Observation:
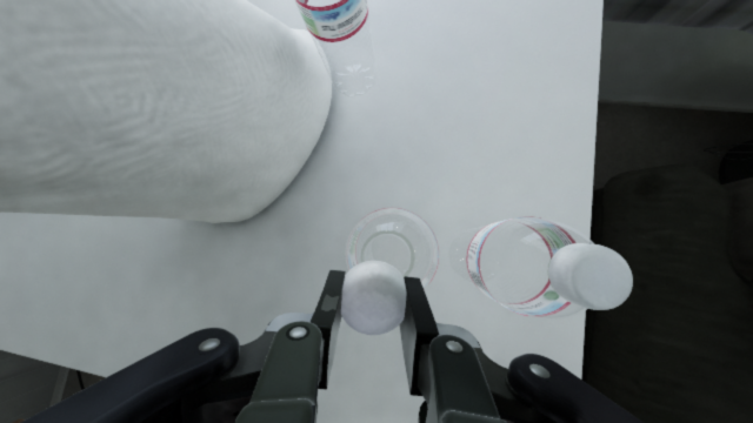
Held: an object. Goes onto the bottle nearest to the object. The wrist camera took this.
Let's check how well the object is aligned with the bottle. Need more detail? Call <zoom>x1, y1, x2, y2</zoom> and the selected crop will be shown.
<zoom>300, 190, 460, 350</zoom>
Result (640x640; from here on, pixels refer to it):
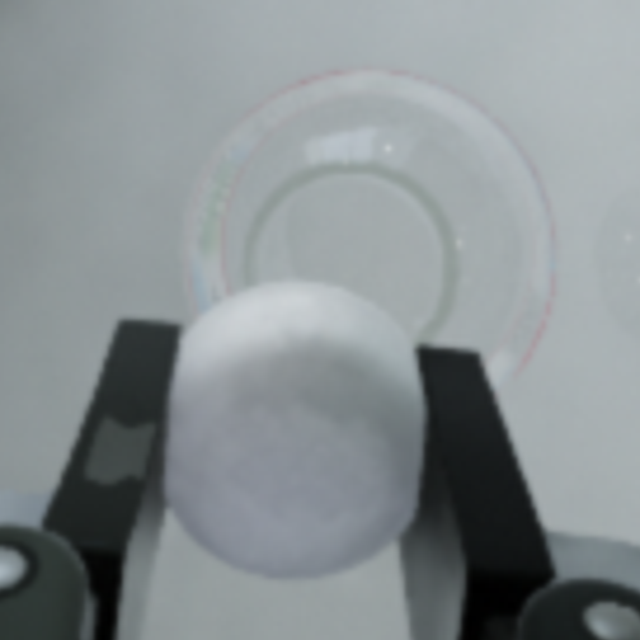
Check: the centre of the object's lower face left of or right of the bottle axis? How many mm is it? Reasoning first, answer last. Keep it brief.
Leading end at (294,402), bottle at (344,271)
Gap along the axis ≈ 8.5 mm
Pushed straight on, it lands at (303,389)
Its miss has a component of 41.0 px left
Scale that way ≈ 8.49 px/mm
Offset = 41.0 / 8.49 = 4.8 mm
Answer: left, 4.8 mm
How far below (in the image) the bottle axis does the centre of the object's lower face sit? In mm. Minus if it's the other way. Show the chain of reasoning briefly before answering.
Leading end at (294,402), bottle at (344,271)
Gap along the axis ≈ 8.5 mm
Pushed straight on, it lands at (303,389)
Its miss has a component of 117.9 px down in the image
Scale that way ≈ 8.71 px/mm
Offset = 117.9 / 8.71 = 13.5 mm
Answer: 13.5
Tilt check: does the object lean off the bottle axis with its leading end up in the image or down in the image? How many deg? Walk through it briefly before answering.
Leading end at (294,402)
10 mm back along its center line: (294,453)
If it were straight, that would be at (282,421)
The difference has a component of 32.6 px down in the image
At about 10.49 px/mm, that's 32.6 / 10.49 = 3.1 mm
Its tail end leans asin(3.1 / 10) = 18° that way, so its leading end points up in the image
Answer: up, 18 degrees
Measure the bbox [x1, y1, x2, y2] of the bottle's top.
[250, 175, 440, 370]
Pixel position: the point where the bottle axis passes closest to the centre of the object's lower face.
(338,276)
